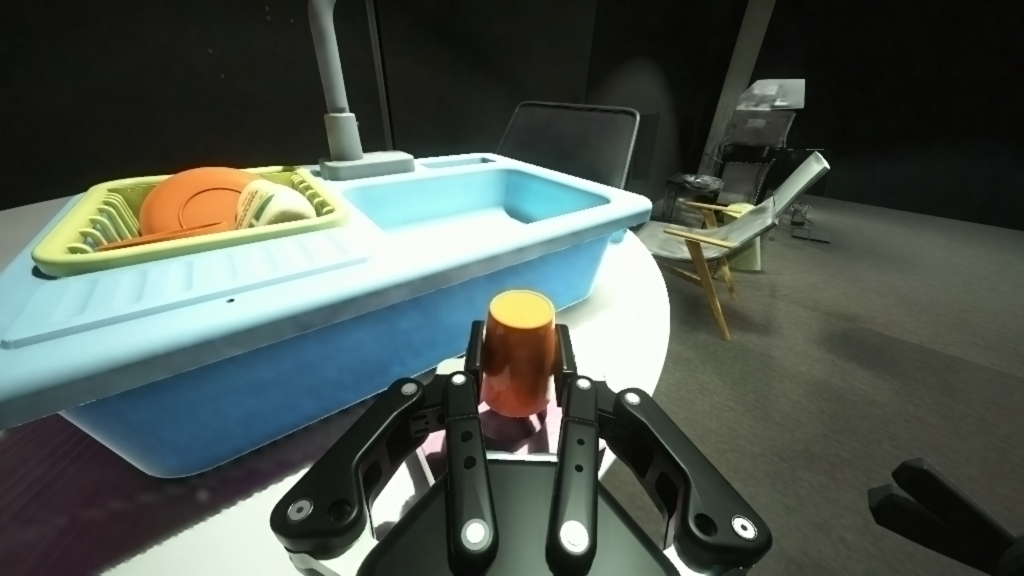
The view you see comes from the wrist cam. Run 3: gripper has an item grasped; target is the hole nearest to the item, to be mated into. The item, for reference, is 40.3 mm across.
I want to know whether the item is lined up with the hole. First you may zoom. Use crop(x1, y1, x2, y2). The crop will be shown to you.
crop(390, 260, 620, 490)
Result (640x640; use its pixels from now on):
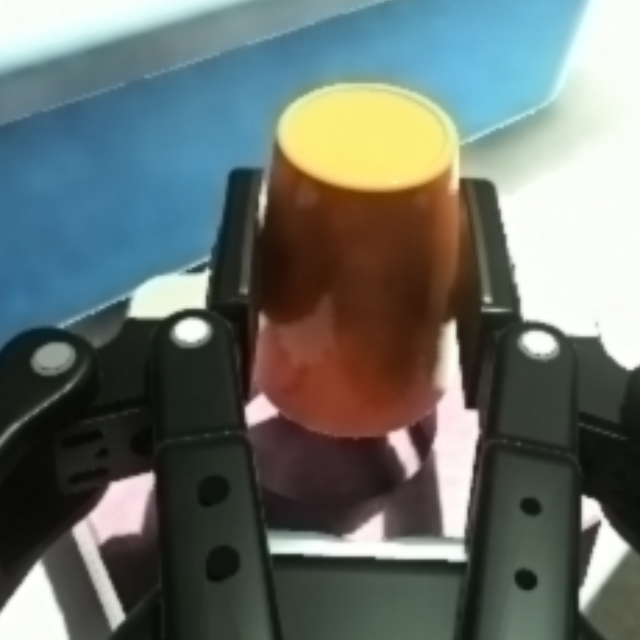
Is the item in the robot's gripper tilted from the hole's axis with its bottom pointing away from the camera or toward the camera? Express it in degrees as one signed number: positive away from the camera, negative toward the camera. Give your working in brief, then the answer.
Bottom at (351, 351)
50 mm back along its center line: (366, 145)
If it were straight, that would be at (363, 141)
The difference has a component of 4.1 px toward the camera
At about 3.36 px/mm, that's 4.1 / 3.36 = 1.2 mm
Its tail end leans asin(1.2 / 50) = 1° that way, so its bottom points away from the camera
=> 1
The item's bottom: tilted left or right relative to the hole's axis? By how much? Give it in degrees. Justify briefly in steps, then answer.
Bottom at (351, 351)
50 mm back along its center line: (366, 145)
If it were straight, that would be at (363, 141)
The difference has a component of 3.3 px right
At about 5.91 px/mm, that's 3.3 / 5.91 = 0.6 mm
Its tail end leans asin(0.6 / 50) = 1° that way, so its bottom points left
=> Left, 1 degree
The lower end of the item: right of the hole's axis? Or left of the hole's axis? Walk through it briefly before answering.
Bottom at (351, 351), hole at (329, 408)
Gap along the axis ≈ 16.8 mm
Pushed straight in, it lands at (348, 410)
Its miss has a component of 18.6 px right
Scale that way ≈ 4.87 px/mm
Offset = 18.6 / 4.87 = 3.8 mm
=> Right
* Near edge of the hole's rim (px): (324, 504)
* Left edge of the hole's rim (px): (222, 402)
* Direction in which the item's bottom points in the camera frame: [-0.04, 0.85, 0.53]
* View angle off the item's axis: 42 degrees
